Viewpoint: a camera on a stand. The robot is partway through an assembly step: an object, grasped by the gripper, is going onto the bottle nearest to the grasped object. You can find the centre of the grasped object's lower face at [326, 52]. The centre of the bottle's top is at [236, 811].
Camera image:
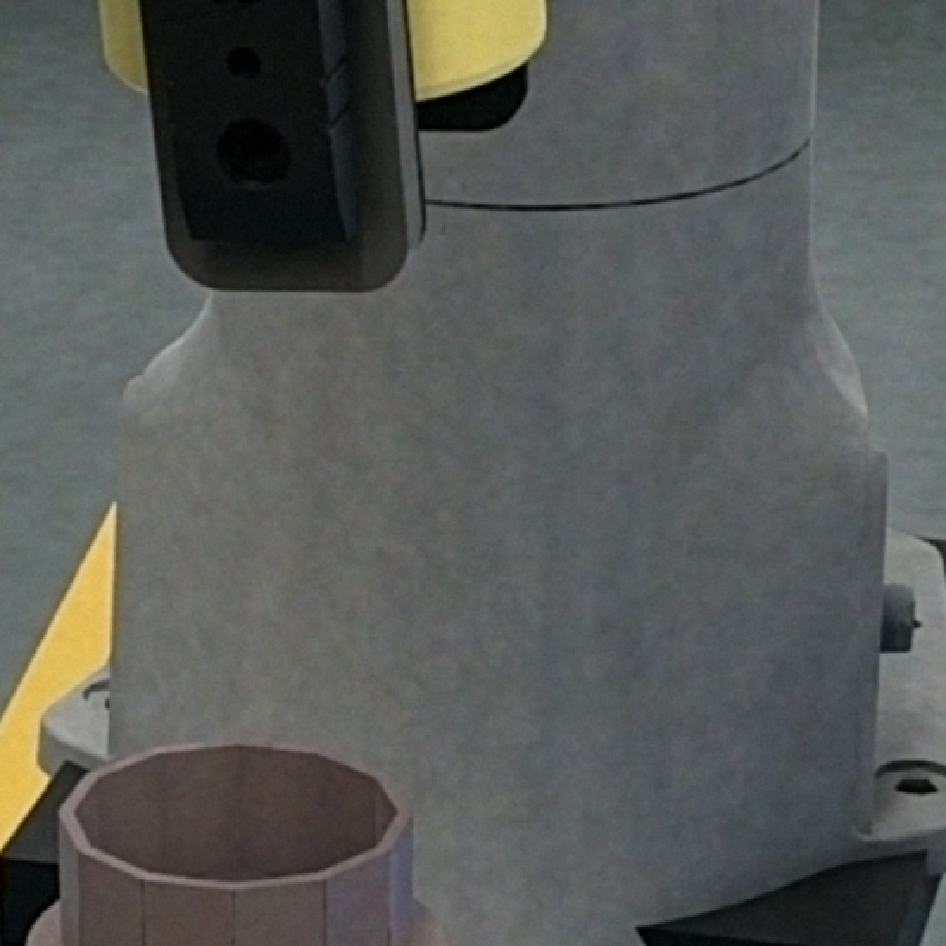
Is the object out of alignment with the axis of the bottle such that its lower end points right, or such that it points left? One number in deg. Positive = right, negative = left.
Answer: +4

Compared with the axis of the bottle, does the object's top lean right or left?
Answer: left

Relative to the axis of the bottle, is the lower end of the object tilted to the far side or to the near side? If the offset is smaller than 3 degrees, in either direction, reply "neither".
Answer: neither

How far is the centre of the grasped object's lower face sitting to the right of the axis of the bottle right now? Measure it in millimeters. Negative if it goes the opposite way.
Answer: +9.0

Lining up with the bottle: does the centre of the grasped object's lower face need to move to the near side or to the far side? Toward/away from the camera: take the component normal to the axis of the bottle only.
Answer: far side

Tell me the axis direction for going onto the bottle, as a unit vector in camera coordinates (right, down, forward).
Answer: [-0.05, 0.90, 0.44]

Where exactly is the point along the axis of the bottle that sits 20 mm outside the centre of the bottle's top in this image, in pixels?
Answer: [234, 624]

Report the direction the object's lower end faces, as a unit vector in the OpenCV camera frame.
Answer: [0.03, 0.90, 0.44]

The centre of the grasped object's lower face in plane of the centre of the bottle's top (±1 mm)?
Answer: no

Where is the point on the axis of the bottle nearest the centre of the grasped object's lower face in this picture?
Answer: [228, 43]

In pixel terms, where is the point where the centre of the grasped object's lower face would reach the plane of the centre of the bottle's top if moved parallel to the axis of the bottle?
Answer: [328, 821]
